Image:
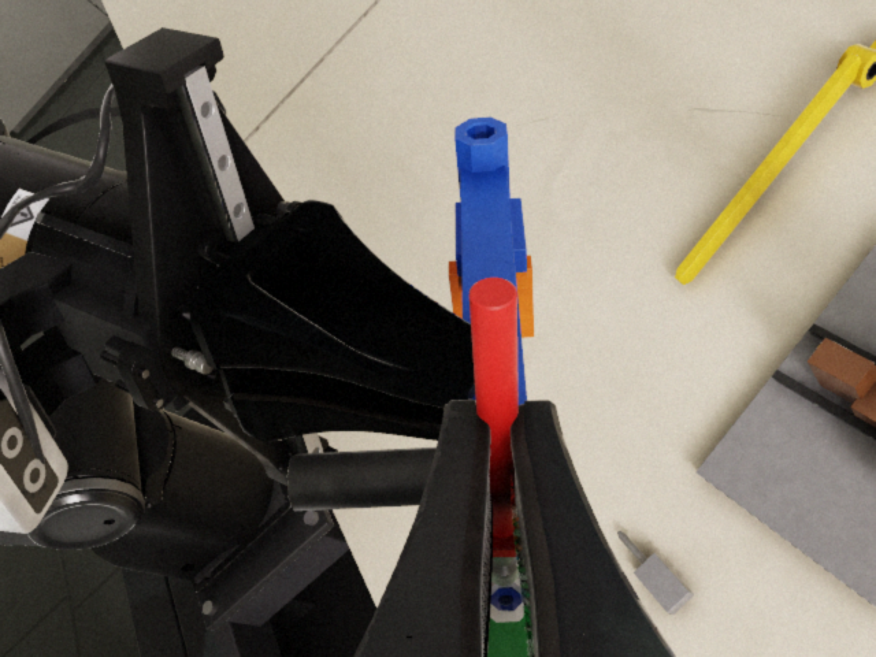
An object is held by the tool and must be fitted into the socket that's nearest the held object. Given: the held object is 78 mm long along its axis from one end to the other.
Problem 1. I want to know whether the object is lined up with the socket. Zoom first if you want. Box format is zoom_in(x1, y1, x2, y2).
zoom_in(430, 470, 580, 620)
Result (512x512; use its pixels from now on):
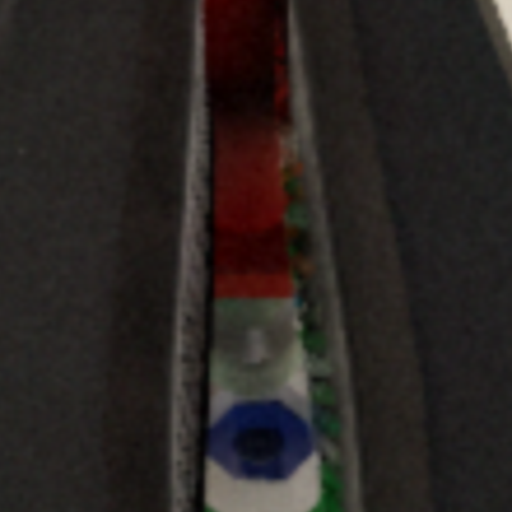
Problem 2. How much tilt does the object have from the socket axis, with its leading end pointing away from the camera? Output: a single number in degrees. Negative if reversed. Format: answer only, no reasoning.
-0.5
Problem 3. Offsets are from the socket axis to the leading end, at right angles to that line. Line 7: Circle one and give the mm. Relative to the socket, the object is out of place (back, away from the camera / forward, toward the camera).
Back, away from the camera, 1.8 mm
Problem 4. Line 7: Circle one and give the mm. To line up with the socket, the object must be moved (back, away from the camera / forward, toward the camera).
Forward, toward the camera, 1.8 mm
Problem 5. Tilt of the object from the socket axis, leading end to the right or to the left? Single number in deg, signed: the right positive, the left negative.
-0.8
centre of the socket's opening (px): (259, 429)
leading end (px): (251, 376)
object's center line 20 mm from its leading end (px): (244, 193)
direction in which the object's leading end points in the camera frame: [0.07, 0.71, 0.70]
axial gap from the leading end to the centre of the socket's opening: 3.0 mm
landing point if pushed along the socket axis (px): (253, 401)
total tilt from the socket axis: 0.9 degrees
